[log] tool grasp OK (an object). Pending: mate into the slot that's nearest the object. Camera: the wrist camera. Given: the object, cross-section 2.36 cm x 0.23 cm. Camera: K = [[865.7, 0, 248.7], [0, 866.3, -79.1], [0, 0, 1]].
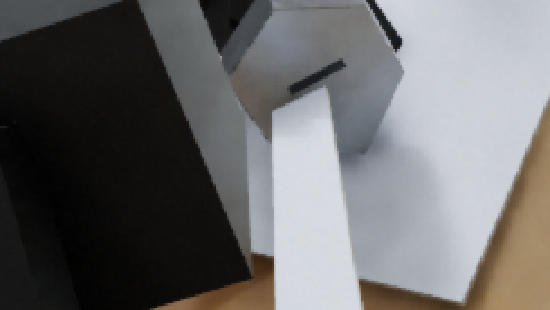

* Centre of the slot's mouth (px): [316, 77]
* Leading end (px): [299, 101]
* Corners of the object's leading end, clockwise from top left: [271, 112], [325, 85], [327, 90], [274, 116]
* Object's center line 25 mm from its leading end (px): [302, 132]
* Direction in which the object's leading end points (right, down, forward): [0.02, -0.25, 0.97]
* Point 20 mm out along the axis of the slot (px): [325, 106]

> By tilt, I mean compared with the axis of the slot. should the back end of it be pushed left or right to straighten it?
right

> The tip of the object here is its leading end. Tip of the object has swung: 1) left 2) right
2

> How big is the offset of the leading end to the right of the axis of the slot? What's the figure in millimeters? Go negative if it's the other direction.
-9.1

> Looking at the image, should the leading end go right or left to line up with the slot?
Right

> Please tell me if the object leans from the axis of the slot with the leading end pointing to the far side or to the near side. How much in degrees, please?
10.6° to the far side

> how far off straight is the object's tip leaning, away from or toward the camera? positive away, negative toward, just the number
+10.6°
